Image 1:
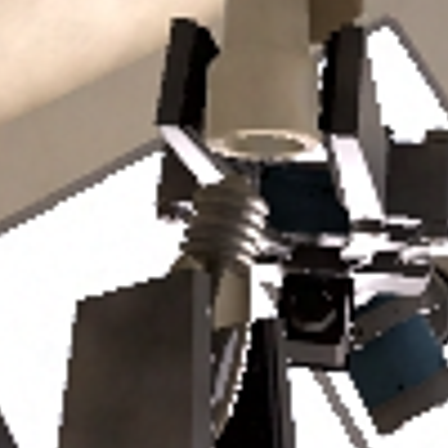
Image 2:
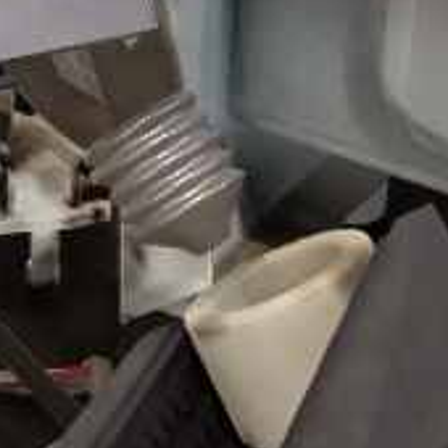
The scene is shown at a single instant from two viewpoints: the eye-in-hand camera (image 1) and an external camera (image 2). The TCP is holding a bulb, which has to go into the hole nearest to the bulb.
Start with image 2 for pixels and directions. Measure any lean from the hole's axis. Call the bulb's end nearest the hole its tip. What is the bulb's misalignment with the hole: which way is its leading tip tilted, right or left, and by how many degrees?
Right, 7 degrees

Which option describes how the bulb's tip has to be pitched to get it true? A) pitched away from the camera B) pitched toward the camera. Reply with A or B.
A

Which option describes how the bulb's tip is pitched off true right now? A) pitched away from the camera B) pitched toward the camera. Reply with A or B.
B

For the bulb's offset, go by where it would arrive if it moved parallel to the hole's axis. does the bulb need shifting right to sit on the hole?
yes
